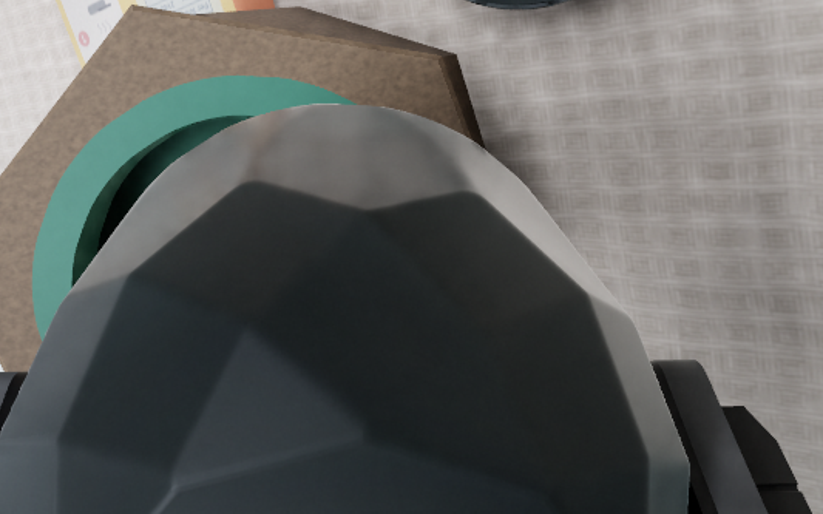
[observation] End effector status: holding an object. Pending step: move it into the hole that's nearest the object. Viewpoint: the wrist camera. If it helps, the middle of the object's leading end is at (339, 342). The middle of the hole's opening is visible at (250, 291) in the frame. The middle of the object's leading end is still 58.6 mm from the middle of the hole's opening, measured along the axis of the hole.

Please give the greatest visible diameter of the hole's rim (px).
354 px
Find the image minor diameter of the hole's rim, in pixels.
341 px
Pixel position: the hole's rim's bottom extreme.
(254, 458)
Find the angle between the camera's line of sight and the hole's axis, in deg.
15 degrees
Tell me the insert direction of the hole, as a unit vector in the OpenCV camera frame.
[-0.05, -0.14, 0.99]
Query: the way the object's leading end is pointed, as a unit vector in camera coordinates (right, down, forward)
[-0.05, -0.26, 0.96]
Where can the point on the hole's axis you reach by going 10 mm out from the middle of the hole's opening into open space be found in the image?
(246, 303)
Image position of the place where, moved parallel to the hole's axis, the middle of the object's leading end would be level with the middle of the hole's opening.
(335, 263)
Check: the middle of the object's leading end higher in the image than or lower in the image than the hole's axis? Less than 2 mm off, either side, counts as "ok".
higher
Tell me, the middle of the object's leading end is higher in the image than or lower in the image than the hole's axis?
higher
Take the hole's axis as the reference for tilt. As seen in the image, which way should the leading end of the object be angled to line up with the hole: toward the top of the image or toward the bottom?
bottom
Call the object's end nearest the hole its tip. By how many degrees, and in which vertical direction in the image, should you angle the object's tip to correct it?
7° down
